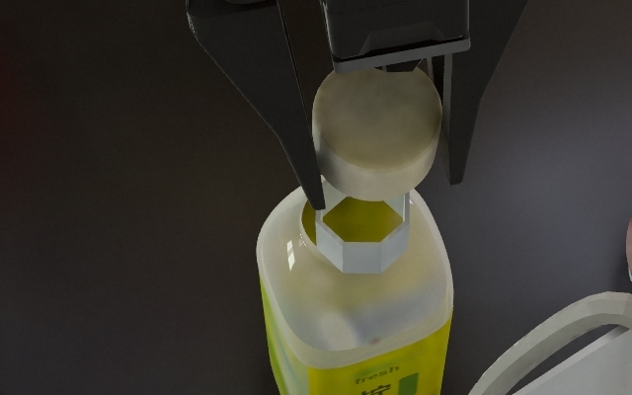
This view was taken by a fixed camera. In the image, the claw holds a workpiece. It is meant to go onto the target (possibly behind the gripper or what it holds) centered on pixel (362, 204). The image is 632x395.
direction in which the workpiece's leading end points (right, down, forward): [0.00, 0.36, 0.93]
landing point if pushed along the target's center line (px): [373, 186]

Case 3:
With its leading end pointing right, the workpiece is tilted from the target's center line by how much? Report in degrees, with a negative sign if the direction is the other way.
-1.6

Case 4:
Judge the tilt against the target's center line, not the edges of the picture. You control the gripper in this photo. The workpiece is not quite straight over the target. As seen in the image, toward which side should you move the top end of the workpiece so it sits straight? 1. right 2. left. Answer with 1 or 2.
2
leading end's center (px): [374, 142]

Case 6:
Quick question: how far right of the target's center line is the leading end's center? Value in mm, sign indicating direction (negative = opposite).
3.2

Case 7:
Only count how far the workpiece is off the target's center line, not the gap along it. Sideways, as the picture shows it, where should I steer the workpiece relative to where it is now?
Further left

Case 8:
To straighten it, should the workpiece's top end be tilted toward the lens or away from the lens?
Away from the lens, 7.0 degrees.

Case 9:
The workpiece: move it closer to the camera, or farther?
Closer
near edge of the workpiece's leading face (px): [373, 201]
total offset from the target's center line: 6.8 mm
